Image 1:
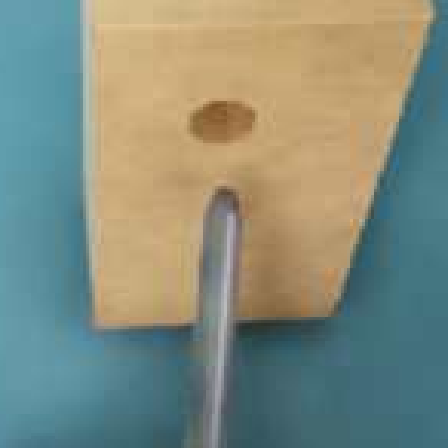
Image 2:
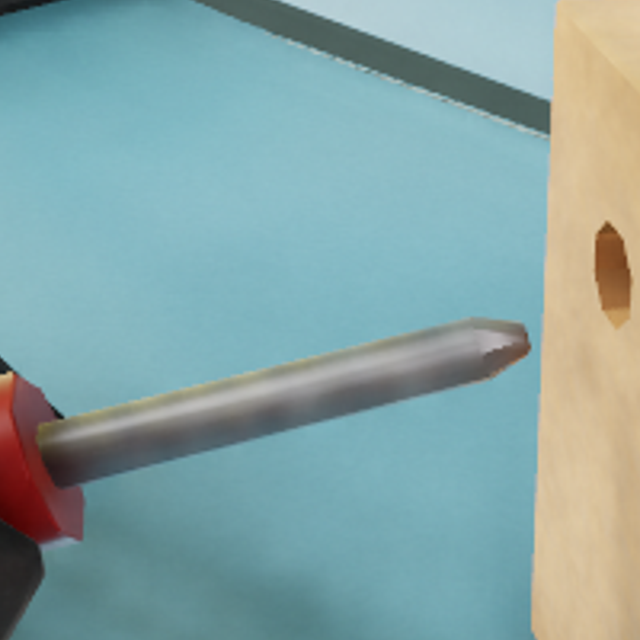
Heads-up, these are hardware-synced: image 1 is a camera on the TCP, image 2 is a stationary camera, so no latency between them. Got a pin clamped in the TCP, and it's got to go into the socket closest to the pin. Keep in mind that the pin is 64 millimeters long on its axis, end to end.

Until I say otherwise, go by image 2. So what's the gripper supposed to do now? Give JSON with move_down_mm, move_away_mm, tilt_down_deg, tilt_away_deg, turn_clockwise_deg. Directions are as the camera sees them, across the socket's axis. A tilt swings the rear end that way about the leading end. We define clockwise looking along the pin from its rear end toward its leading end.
{"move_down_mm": -4.3, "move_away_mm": -2.3, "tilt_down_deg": -8, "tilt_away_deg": -15, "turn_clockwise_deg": 0}

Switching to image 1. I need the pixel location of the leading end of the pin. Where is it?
(225, 189)

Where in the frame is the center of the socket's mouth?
(221, 122)

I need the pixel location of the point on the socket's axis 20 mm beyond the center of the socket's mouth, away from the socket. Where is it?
(239, 251)

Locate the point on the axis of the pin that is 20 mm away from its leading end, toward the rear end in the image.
(214, 337)

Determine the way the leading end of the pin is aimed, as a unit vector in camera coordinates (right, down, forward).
[0.08, -0.98, 0.20]

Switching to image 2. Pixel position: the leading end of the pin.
(528, 336)

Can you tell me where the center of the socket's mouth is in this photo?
(612, 275)

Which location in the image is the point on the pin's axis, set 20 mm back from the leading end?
(283, 398)

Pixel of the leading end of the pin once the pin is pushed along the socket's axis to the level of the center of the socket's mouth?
(609, 328)

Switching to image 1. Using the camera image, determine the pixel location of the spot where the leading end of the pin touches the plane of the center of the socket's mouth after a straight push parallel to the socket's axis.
(219, 146)
